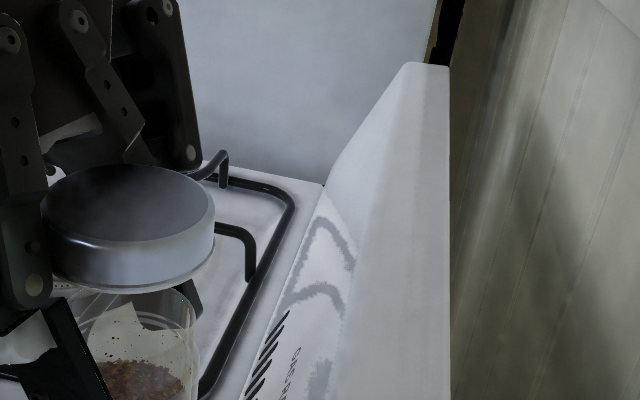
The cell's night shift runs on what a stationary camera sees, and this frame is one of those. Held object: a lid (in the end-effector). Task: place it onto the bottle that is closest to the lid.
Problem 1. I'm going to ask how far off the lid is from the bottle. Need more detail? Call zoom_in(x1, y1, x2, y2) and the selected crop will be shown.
zoom_in(0, 100, 280, 380)
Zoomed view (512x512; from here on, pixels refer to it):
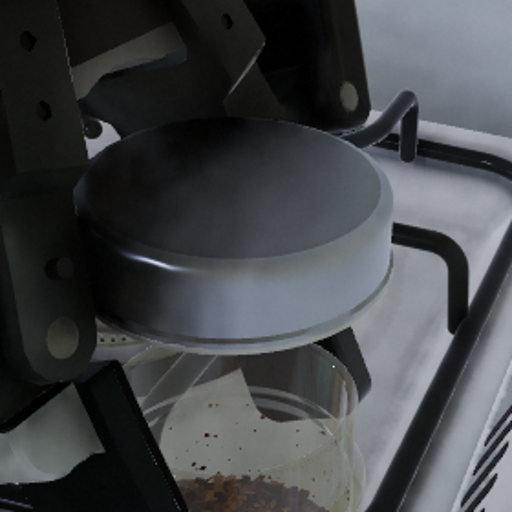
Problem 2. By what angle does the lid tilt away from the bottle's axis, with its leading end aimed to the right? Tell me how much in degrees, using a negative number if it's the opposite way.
1
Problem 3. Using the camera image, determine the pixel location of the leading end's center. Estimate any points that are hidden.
(236, 263)
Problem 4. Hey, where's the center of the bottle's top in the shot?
(233, 397)
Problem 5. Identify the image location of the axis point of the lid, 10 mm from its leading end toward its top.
(237, 205)
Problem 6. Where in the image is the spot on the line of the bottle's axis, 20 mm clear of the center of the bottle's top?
(235, 290)
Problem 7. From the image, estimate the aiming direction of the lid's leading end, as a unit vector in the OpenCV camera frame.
[-0.14, 0.87, 0.47]
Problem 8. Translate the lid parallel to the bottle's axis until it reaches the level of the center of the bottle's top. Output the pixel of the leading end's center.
(234, 397)
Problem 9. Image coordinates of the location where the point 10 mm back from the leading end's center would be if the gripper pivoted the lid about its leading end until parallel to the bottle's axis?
(238, 204)
